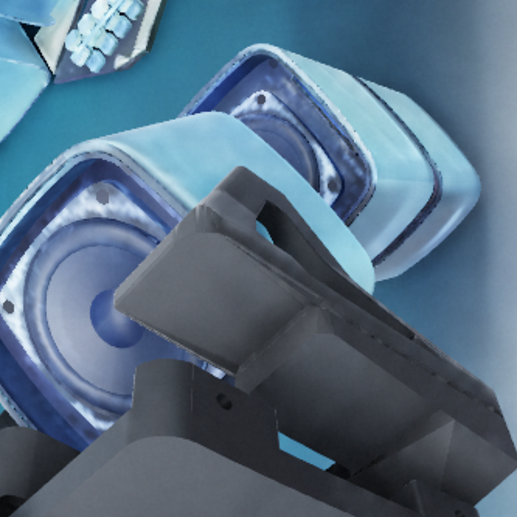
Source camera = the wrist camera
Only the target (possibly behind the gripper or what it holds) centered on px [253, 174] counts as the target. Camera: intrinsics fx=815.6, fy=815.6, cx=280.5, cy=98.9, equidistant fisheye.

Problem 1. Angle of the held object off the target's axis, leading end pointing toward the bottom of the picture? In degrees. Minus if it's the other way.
-12.1
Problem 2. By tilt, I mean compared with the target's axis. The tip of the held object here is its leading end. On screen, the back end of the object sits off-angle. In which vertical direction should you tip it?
Up
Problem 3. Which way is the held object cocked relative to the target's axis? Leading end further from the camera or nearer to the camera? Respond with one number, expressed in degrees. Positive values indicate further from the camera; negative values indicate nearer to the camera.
8.6
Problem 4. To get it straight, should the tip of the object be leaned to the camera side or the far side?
Lean it 8.6° to the camera side.
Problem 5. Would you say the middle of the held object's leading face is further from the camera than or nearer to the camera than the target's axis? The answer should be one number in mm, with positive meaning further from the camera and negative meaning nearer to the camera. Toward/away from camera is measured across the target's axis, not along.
-13.4
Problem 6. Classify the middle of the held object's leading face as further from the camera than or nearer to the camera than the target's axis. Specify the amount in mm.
nearer, 13.4 mm
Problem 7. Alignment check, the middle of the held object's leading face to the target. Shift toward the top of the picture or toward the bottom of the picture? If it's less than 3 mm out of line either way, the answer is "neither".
up
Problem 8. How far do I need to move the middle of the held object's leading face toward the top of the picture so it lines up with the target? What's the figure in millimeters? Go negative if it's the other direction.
28.9
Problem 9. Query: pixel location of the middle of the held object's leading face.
(220, 268)
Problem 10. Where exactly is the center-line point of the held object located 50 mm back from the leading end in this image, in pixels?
(138, 326)
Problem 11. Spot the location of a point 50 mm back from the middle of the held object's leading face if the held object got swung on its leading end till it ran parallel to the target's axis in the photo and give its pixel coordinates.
(107, 280)
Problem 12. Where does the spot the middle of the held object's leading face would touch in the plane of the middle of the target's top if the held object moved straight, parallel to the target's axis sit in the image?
(290, 259)
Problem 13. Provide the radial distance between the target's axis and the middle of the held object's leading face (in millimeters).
31.8 mm
